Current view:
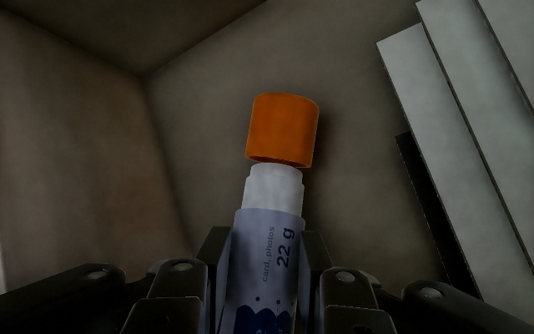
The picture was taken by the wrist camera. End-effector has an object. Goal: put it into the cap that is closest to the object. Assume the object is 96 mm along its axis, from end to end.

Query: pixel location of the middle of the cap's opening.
x=277, y=162

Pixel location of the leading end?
x=276, y=172

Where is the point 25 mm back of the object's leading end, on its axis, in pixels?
x=267, y=234

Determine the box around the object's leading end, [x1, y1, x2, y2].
[251, 162, 302, 180]

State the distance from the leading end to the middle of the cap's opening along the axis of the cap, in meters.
0.0041

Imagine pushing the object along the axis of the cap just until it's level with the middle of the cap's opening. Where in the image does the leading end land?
x=278, y=162

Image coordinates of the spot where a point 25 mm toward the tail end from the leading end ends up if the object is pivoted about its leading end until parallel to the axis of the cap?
x=266, y=235

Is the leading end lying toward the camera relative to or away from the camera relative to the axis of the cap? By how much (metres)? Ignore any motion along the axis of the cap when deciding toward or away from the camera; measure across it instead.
Hard to tell from this view: probably between 0.0120 m toward and 0.0040 m away. A closer look or another angle would help.

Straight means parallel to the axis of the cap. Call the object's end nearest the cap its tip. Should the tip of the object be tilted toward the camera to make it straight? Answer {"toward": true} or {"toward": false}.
{"toward": true}

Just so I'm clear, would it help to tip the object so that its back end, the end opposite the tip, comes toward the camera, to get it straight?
No
